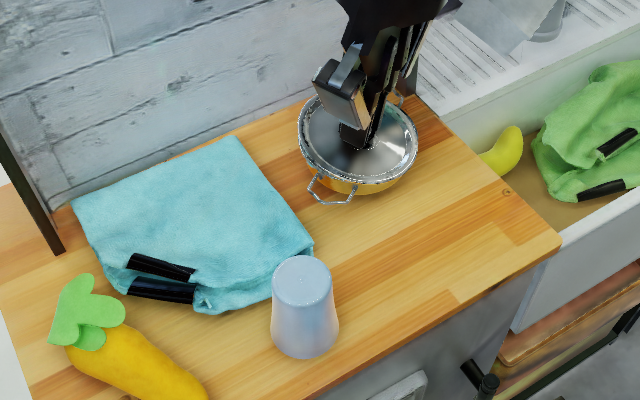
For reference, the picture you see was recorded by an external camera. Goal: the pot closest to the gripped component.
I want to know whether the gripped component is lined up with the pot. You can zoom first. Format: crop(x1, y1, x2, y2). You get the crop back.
crop(230, 40, 470, 280)
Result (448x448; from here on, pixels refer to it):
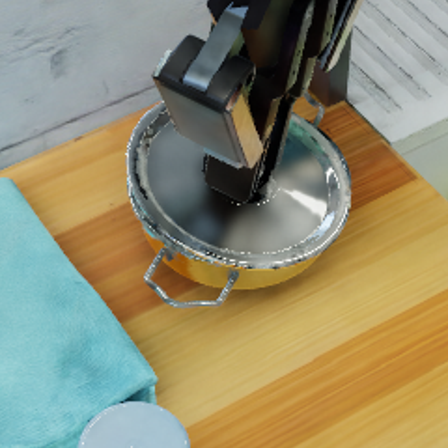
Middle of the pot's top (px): (239, 178)
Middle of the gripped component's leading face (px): (238, 179)
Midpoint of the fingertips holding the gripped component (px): (243, 173)
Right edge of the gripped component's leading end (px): (332, 198)
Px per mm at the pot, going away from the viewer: 1.6
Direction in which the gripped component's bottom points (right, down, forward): [-0.21, 0.56, 0.80]
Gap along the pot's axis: 11 mm
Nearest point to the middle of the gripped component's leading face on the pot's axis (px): (240, 160)
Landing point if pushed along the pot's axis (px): (237, 197)

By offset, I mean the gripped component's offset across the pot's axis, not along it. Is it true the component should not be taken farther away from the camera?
No

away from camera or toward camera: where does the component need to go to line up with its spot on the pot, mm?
away from camera, 11 mm

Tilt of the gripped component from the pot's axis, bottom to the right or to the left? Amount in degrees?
Left, 13°

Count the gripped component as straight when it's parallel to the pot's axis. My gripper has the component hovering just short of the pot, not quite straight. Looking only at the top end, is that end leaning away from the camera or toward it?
Toward the camera.

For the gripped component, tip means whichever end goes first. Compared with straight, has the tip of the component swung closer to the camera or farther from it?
farther
